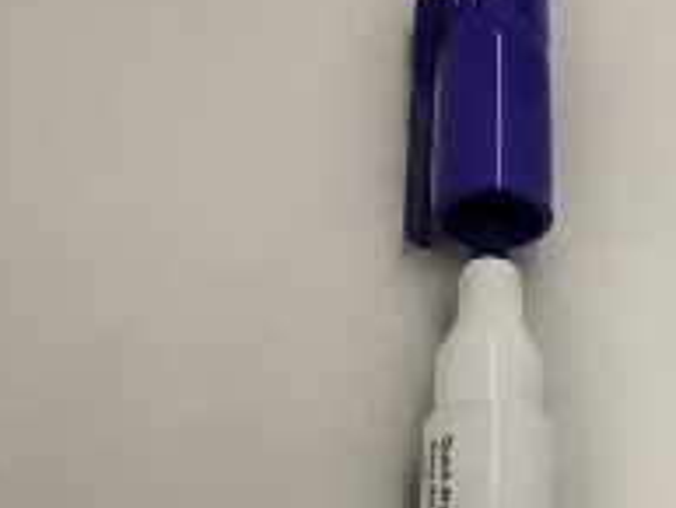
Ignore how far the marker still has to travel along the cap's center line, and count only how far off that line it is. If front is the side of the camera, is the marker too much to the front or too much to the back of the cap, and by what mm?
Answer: Too much to the front, 2 mm.

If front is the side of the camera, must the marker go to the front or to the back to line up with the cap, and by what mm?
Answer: To the back, 2 mm.

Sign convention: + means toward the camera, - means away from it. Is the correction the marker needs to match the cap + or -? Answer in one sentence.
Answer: The correction is -.

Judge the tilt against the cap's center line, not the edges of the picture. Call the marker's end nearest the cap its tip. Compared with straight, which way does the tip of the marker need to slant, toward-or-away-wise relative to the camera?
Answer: Toward the camera
